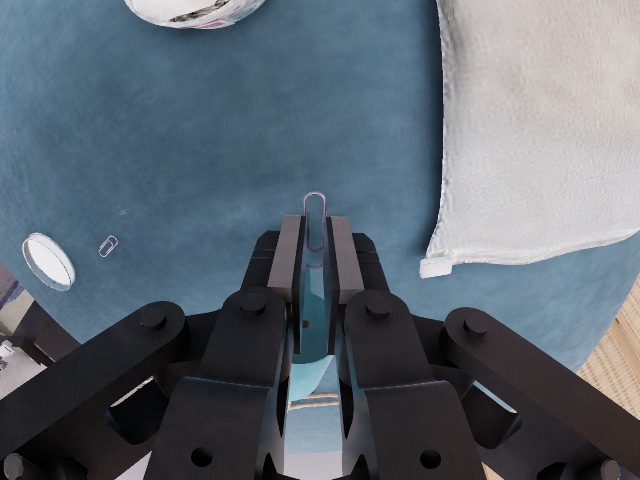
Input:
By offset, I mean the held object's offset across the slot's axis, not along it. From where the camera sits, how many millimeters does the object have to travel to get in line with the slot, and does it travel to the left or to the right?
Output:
2 mm, to the left
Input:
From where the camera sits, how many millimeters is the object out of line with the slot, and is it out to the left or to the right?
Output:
2 mm, to the right
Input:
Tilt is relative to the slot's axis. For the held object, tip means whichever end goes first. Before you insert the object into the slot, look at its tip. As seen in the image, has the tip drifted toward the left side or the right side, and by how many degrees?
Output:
The right side, 12 degrees
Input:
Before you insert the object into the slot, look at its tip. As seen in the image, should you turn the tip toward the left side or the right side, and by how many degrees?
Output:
The left side, 12 degrees
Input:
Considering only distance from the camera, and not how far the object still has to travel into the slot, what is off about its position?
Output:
It is too far from the camera
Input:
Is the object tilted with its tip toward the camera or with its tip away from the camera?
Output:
It's tilted 5° with its tip toward the camera.
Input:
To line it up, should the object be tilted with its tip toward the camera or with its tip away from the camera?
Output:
Tilt it 5° with its tip away from the camera.
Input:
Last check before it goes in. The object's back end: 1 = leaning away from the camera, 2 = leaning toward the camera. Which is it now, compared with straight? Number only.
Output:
1
